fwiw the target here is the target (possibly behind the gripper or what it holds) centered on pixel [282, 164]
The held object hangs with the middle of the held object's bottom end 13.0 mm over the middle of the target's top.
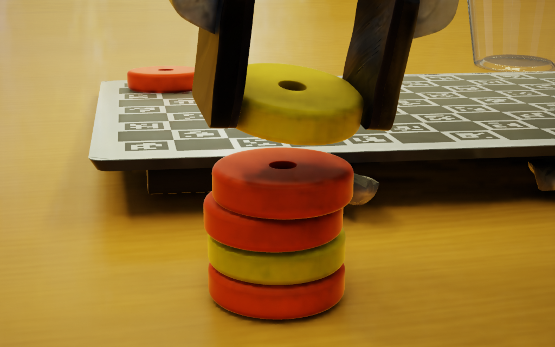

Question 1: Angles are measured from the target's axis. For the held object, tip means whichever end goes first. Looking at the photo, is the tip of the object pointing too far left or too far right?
It's pointing too far left.
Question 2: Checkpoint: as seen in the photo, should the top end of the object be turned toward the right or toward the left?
left
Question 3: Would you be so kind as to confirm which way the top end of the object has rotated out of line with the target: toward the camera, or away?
Toward
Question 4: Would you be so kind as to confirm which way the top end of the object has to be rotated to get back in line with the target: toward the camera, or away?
Away
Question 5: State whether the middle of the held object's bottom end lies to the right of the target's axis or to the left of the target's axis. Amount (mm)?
1.1 mm right
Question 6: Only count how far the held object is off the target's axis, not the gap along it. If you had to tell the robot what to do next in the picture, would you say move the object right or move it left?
I'd say move it left.
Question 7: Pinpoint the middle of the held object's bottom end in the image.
(287, 118)
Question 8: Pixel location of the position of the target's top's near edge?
(282, 186)
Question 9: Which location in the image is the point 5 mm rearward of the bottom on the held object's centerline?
(290, 100)
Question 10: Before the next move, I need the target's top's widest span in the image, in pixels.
138
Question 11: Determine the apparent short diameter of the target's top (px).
41
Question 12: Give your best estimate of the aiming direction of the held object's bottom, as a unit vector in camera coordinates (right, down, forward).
[-0.14, 0.90, 0.41]
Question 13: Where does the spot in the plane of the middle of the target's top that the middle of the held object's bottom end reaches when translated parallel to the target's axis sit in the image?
(287, 165)
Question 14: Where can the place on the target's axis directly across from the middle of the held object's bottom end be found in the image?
(283, 117)
